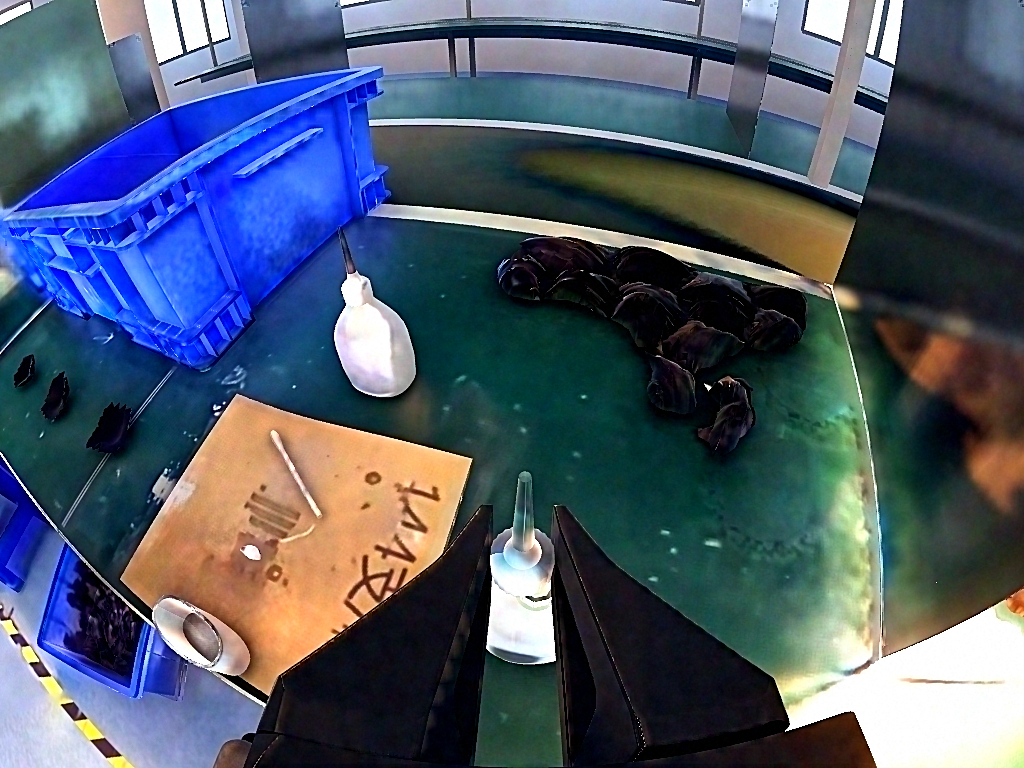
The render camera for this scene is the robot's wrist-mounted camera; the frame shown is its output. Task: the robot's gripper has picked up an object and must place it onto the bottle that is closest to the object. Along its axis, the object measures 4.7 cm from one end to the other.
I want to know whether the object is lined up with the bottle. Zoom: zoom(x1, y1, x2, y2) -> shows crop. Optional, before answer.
zoom(480, 490, 650, 660)
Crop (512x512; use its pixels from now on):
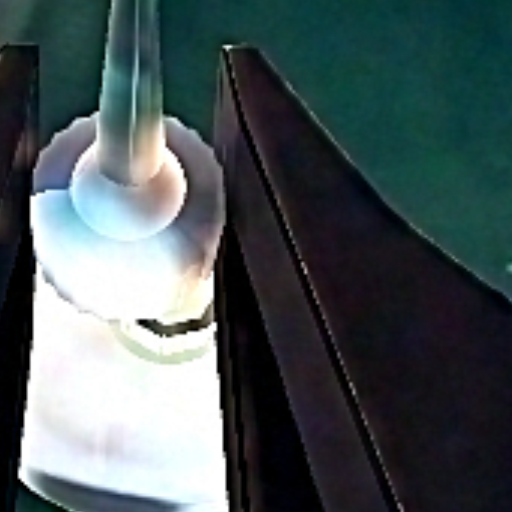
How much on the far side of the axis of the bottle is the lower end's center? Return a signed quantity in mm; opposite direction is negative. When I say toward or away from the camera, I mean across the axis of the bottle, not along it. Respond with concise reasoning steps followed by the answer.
Lower end at (126, 235), bottle at (172, 282)
Gap along the axis ≈ 26.0 mm
Pushed straight on, it lands at (125, 311)
Its miss has a component of 31.7 px toward the camera
Scale that way ≈ 9.05 px/mm
Offset = 31.7 / 9.05 = 3.5 mm
Answer: -3.5
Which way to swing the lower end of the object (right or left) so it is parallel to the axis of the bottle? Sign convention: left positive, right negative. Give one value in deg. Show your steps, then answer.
Lower end at (126, 235)
30 mm back along its center line: (130, 86)
If it were straight, that would be at (128, 98)
The difference has a component of 1.7 px right
At about 14.97 px/mm, that's 1.7 / 14.97 = 0.1 mm
Its rear end leans asin(0.1 / 30) = 0° that way
Answer: 0
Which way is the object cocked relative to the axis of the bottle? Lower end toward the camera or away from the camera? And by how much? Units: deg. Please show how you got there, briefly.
Lower end at (126, 235)
30 mm back along its center line: (130, 86)
If it were straight, that would be at (128, 98)
The difference has a component of 11.7 px away from the camera
At about 13.49 px/mm, that's 11.7 / 13.49 = 0.9 mm
Its rear end leans asin(0.9 / 30) = 2° that way, so its lower end points toward the camera
Answer: 2° toward
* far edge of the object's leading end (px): (133, 150)
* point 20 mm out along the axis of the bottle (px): (180, 223)
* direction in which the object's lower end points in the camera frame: [0.01, 0.68, 0.73]
